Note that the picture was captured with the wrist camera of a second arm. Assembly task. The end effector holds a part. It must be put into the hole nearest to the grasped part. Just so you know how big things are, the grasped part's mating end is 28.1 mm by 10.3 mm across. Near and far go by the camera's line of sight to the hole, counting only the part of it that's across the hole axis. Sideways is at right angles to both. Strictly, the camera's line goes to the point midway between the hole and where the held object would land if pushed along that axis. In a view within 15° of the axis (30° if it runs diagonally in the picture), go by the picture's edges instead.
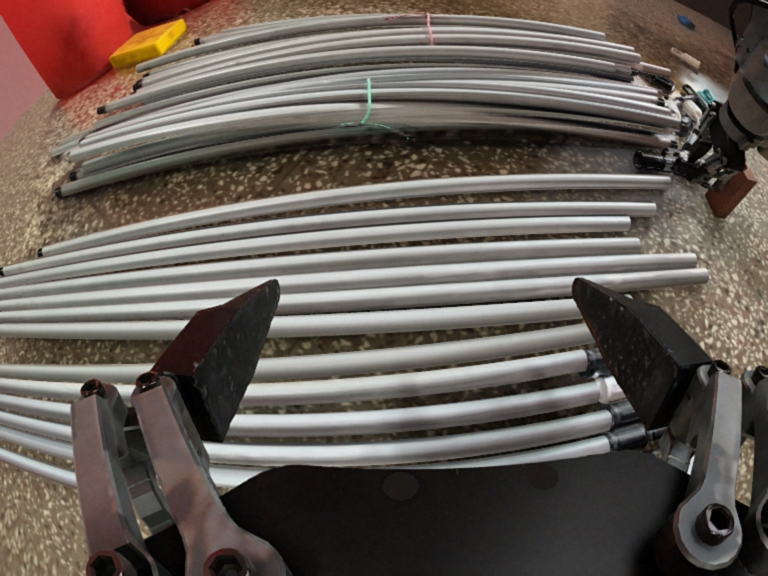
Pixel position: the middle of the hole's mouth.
(725, 180)
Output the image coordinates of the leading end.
(719, 183)
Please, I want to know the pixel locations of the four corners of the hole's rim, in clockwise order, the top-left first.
(728, 169), (732, 176), (721, 190), (718, 183)
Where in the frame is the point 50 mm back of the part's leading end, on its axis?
(694, 172)
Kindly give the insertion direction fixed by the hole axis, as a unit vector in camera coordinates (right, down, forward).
[1.00, 0.02, -0.06]
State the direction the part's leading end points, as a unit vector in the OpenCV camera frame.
[0.96, 0.23, -0.19]
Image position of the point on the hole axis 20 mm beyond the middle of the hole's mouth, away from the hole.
(717, 177)
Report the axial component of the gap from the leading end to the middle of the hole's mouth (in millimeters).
15.5 mm
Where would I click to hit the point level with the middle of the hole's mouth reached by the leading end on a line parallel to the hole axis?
(725, 184)
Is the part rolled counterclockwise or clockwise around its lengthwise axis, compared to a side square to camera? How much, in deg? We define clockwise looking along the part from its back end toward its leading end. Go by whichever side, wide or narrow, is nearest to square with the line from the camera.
clockwise, 17°
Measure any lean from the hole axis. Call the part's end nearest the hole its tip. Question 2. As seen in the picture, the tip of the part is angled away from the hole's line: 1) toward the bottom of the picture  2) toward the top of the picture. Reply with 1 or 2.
1
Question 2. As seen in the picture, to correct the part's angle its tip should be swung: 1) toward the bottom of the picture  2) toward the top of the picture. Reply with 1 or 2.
2
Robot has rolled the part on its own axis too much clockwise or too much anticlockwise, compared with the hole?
anticlockwise
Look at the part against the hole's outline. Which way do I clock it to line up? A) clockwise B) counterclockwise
A
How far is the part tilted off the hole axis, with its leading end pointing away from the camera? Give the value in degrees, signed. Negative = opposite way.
-11
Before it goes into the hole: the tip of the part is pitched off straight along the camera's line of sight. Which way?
Toward the lens
